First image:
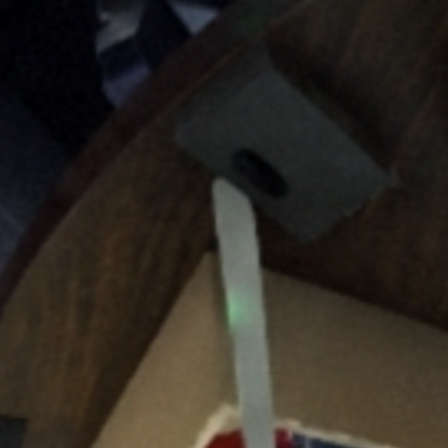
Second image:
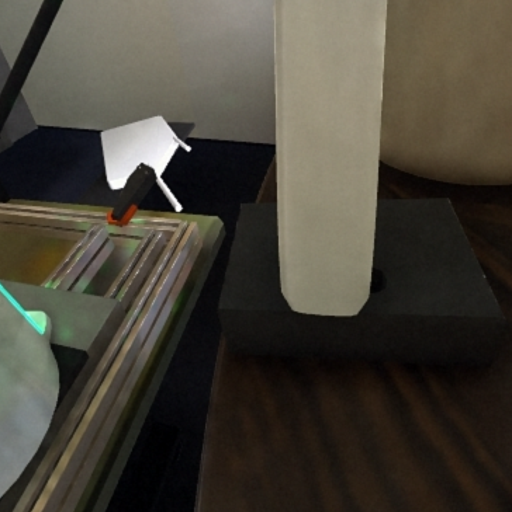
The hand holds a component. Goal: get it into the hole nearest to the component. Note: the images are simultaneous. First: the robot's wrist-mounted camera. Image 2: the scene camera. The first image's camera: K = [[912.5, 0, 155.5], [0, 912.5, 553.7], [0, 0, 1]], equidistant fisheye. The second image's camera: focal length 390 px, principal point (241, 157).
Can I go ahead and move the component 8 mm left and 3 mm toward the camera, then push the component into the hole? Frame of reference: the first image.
No. That move goes the wrong way. Tilt the component's back end 4° toward the camera, pivoting on its leading end. Shift the component 8 mm right and 3 mm toward the camera. Then slide it straight in.

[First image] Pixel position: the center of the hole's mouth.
(260, 173)

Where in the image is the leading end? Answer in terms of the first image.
(231, 190)

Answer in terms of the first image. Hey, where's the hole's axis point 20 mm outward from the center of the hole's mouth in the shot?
(268, 220)

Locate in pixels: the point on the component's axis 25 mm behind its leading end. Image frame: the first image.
(239, 256)

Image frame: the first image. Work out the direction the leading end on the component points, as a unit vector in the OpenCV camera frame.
[-0.02, -0.89, 0.45]

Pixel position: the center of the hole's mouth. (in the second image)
(334, 277)

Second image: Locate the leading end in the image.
(324, 308)

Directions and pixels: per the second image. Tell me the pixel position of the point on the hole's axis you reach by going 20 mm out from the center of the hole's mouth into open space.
(331, 199)

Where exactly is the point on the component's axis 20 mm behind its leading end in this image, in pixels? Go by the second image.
(325, 231)

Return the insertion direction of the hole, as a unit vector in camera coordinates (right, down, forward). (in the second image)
[0.15, 0.84, 0.52]

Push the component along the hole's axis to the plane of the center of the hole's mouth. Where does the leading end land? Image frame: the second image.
(324, 313)

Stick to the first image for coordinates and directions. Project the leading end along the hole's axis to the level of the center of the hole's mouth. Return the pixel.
(231, 187)
